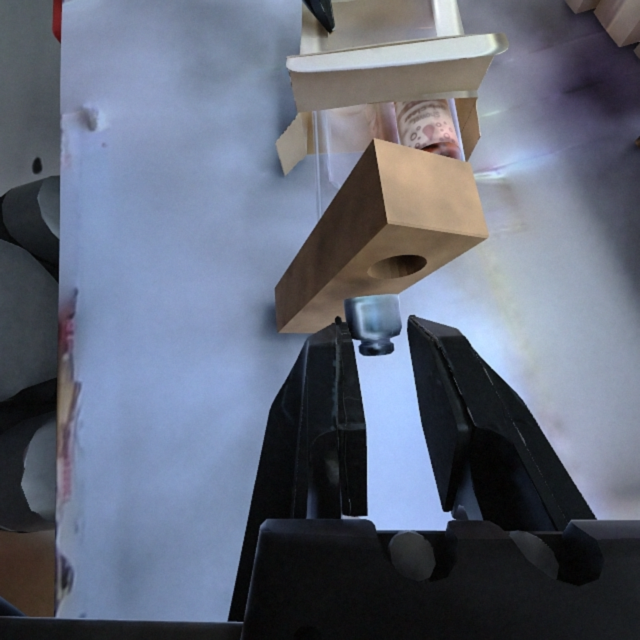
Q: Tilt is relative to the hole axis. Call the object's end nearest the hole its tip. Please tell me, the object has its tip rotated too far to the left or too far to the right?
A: Too far to the right.
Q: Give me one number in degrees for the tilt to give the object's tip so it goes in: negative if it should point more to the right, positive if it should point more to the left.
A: +2°
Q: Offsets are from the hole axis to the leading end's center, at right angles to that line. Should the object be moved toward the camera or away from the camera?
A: toward the camera
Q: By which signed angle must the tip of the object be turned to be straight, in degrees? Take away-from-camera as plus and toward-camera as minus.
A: +14°
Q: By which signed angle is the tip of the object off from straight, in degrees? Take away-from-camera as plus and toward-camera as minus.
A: -14°
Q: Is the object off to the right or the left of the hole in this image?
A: The left
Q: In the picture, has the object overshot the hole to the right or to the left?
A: It has overshot to the left.
